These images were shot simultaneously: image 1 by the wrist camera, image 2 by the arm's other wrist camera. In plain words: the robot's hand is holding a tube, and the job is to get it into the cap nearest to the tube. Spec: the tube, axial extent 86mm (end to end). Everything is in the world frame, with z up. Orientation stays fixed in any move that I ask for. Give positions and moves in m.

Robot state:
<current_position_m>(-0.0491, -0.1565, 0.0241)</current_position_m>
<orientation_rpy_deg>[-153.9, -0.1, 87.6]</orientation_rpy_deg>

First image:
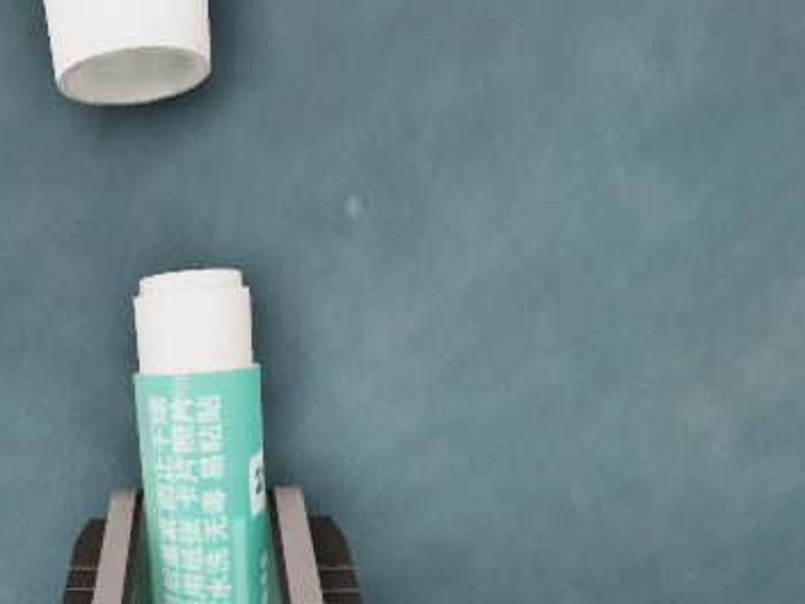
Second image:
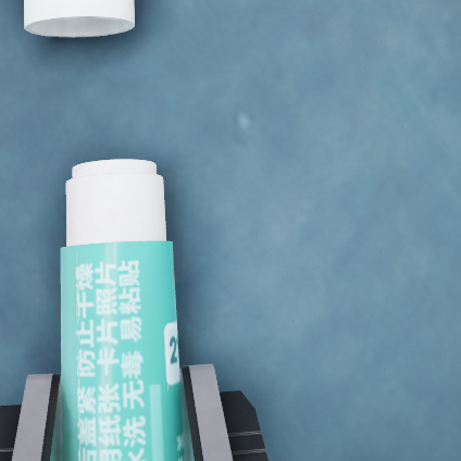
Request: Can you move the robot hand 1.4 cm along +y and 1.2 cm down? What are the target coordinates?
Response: (-0.0491, -0.1425, 0.0121)

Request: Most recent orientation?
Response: [-153.9, -0.1, 87.6]
